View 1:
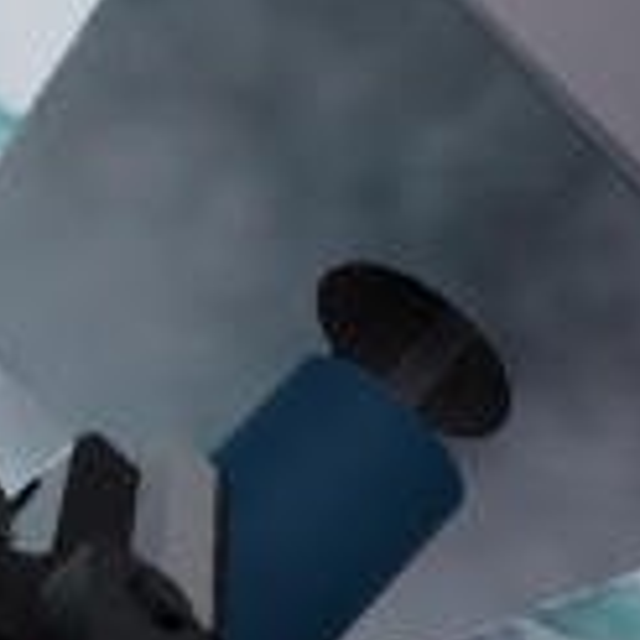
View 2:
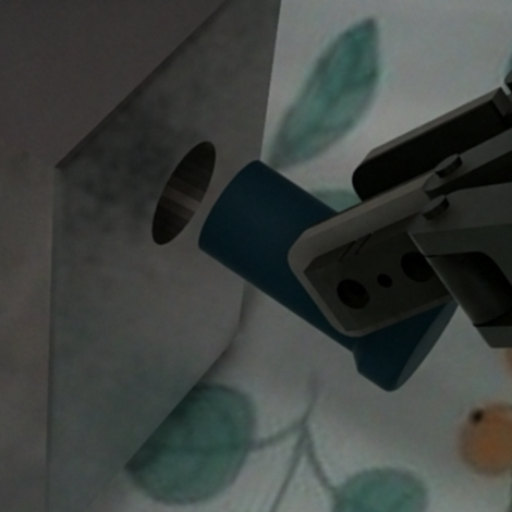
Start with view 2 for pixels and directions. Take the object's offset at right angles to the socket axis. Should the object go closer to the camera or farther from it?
Closer
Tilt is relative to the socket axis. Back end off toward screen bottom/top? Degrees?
Toward screen bottom, 6.0°
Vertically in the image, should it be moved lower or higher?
Lower
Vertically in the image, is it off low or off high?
High
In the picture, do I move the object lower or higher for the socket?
Move it lower in the picture.
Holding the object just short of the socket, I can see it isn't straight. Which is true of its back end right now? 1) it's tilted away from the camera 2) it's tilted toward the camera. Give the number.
1
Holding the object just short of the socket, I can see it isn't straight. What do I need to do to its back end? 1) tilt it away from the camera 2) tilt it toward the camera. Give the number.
2
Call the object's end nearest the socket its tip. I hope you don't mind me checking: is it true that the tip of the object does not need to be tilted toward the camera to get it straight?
Yes
